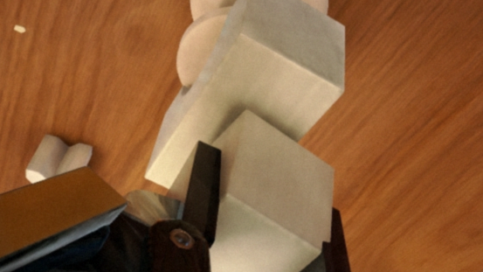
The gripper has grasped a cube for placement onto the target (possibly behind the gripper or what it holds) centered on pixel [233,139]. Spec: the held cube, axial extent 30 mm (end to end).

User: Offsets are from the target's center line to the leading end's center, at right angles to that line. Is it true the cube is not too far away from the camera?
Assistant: No
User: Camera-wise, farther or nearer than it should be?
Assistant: Farther
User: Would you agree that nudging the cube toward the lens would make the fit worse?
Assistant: No
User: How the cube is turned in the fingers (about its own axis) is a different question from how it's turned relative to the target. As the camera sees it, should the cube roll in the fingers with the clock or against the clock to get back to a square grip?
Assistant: against the clock
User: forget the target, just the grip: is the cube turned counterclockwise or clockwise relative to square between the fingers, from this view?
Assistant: clockwise
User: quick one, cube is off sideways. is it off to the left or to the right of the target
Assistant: to the right
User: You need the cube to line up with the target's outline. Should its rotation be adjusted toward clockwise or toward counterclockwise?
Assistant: It should be adjusted toward counterclockwise.
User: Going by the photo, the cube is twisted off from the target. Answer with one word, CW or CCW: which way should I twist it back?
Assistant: CCW
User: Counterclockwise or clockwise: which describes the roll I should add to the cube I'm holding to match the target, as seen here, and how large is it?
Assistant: Counterclockwise, 7°.
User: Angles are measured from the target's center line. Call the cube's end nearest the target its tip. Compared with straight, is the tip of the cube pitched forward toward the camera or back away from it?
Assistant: The tip is pitched back away from the camera.
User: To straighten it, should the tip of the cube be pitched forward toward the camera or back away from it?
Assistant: The tip should be pitched forward toward the camera.
